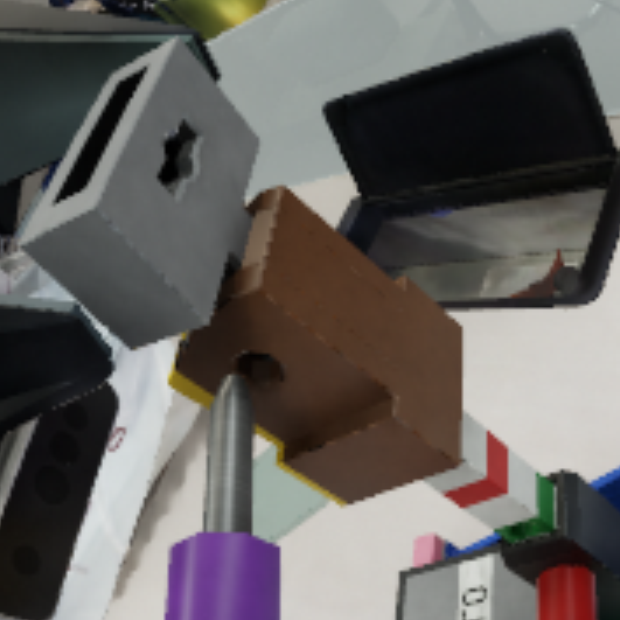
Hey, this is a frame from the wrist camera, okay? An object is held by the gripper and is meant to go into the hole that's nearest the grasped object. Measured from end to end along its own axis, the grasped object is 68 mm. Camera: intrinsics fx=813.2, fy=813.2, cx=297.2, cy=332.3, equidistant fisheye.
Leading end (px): (234, 379)
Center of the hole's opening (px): (257, 369)
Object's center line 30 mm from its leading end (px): (226, 553)
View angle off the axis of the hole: 53 deg
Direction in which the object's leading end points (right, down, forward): [-0.01, -0.78, 0.63]
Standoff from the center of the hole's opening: 2.6 mm
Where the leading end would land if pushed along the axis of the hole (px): (237, 366)
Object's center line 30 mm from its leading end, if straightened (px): (195, 549)
